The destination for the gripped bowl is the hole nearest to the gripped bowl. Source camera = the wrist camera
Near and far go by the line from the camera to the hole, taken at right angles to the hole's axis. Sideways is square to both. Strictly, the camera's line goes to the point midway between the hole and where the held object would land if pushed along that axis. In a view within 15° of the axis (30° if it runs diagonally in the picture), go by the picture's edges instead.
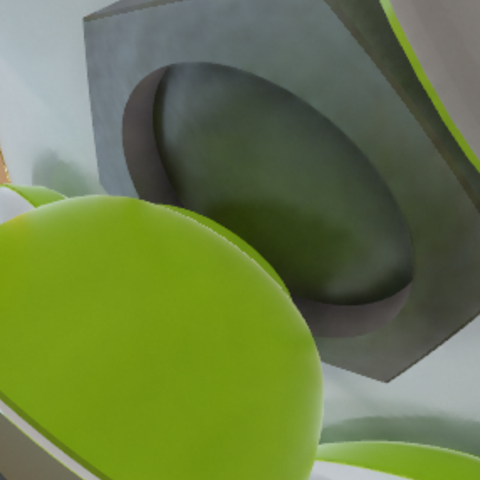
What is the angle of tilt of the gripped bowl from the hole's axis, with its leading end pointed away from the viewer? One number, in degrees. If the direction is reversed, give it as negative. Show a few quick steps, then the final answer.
If it were straight, the gripped bowl would be seen about 67° from end-on
It's seen about 61° from end-on
Its back end leans 67 - 61 = 6° toward the viewer, so its leading end points away from the viewer
Answer: +6
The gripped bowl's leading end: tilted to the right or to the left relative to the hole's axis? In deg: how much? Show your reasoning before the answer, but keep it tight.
Leading end at (202, 282)
50 mm back along its center line: (99, 413)
If it were straight, that would be at (84, 403)
The difference has a component of 17.9 px to the right
At about 3.89 px/mm, that's 17.9 / 3.89 = 4.6 mm
Its back end leans asin(4.6 / 50) = 5° that way, so its leading end points to the left
Answer: 5 degrees left
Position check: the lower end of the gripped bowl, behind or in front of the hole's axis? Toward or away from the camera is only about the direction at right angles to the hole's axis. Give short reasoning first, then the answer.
Leading end at (202, 282), hole at (245, 222)
Gap along the axis ≈ 6.8 mm
Pushed straight in, it lands at (216, 268)
Its miss has a component of 53.0 px away from the viewer
Scale that way ≈ 1.72 px/mm
Offset = 53.0 / 1.72 = 30.8 mm
Answer: behind
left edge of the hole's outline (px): (123, 110)
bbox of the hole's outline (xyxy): [121, 61, 413, 338]
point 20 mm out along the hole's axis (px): (195, 276)
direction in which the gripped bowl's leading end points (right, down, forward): [0.49, -0.50, 0.71]
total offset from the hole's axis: 30.9 mm
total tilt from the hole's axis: 8 degrees
